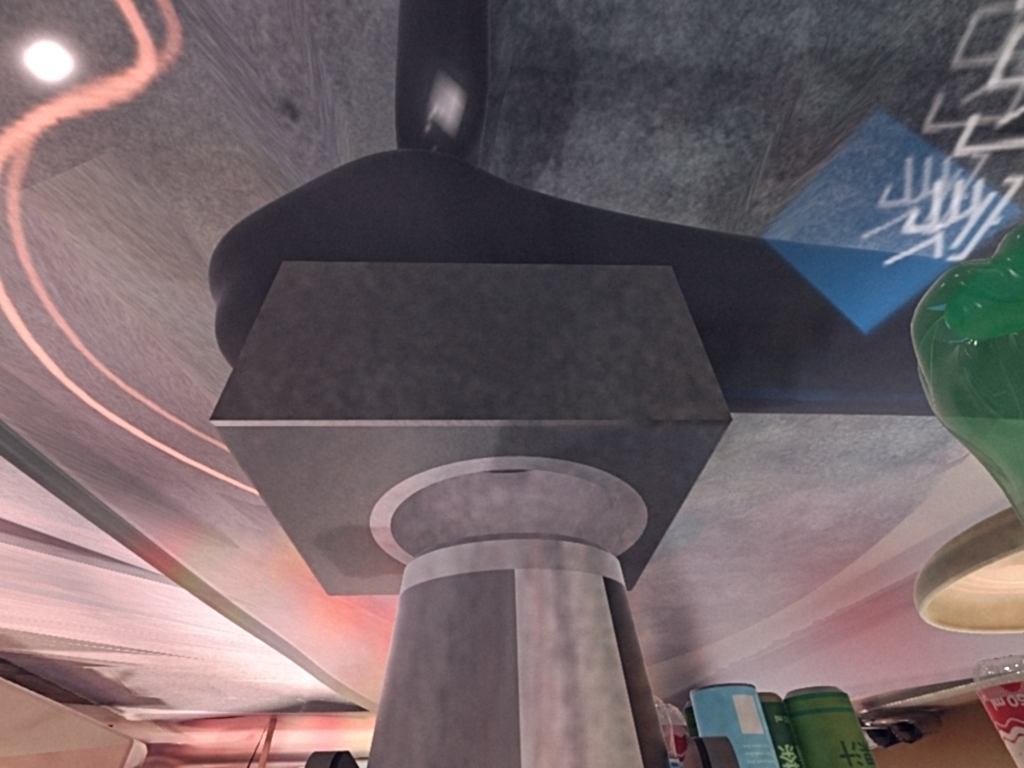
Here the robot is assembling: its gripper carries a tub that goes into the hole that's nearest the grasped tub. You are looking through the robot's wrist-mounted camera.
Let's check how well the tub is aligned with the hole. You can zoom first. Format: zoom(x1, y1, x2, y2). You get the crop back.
zoom(330, 368, 730, 768)
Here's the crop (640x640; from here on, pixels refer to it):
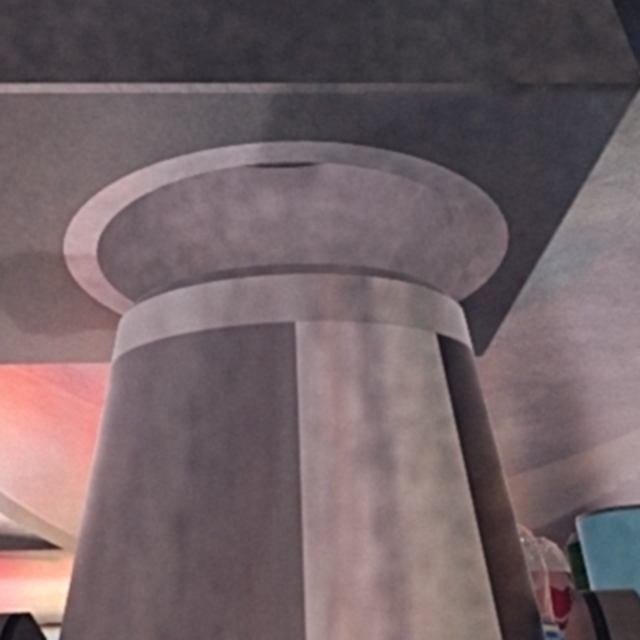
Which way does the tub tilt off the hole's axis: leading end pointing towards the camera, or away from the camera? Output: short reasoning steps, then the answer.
If it were straight, the tub would be seen about 68° from end-on
It's seen about 75° from end-on
Its rear end leans 75 - 68 = 7° away from the camera, so its leading end points towards the camera
Final answer: towards
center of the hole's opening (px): (287, 262)
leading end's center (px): (291, 316)
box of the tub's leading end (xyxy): [124, 261, 457, 355]
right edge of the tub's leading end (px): (455, 310)
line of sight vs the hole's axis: 65 degrees
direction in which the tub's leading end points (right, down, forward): [-0.03, -0.82, 0.57]
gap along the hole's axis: 8.4 mm
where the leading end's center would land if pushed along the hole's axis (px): (289, 264)
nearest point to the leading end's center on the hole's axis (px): (288, 314)
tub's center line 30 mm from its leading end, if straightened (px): (297, 545)
